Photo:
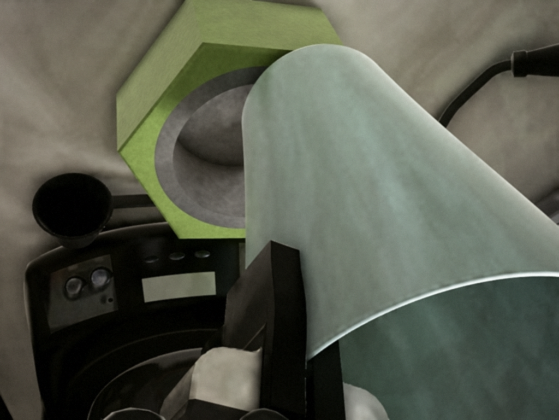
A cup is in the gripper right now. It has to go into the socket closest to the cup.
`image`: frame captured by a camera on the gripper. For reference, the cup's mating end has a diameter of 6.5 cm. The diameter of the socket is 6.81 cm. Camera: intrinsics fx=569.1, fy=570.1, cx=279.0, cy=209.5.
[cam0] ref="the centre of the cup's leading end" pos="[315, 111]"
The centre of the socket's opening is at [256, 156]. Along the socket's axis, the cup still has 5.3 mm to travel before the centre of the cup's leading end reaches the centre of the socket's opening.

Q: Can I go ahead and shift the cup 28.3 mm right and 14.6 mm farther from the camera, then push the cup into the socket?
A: No. That move goes the wrong way. Tilt the cup's rear end 3.2° farther from the camera, pivoting on its leading end. Shift the cup 28.3 mm left and 14.6 mm farther from the camera. Then push it straight in.
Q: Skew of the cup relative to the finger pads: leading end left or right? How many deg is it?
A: 7.2° left
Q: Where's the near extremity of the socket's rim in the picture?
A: [227, 90]
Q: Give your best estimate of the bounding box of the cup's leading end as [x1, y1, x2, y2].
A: [243, 42, 385, 171]
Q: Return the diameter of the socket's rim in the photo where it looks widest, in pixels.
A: 166
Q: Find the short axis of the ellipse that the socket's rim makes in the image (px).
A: 130
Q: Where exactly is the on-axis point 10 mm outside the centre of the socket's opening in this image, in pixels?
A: [261, 171]
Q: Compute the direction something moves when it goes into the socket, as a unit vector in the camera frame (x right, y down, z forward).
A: [-0.21, -0.67, 0.71]
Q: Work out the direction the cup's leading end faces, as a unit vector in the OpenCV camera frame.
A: [-0.18, -0.64, 0.75]
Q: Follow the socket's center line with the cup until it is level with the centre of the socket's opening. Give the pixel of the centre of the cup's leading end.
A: [312, 104]
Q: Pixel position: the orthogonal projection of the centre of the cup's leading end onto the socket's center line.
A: [258, 164]
